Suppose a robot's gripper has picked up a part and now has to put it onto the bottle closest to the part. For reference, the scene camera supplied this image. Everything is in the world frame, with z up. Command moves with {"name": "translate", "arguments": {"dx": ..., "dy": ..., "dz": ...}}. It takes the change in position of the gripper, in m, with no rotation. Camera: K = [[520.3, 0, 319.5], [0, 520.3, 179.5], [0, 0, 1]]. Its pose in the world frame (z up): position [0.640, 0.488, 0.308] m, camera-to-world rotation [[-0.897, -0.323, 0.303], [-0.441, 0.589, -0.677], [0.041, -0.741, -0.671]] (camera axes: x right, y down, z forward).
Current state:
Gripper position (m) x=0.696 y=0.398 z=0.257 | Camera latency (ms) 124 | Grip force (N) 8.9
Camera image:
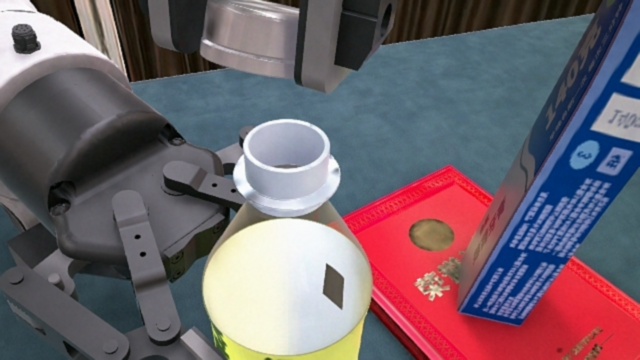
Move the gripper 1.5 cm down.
{"name": "translate", "arguments": {"dx": 0.000, "dy": 0.000, "dz": -0.015}}
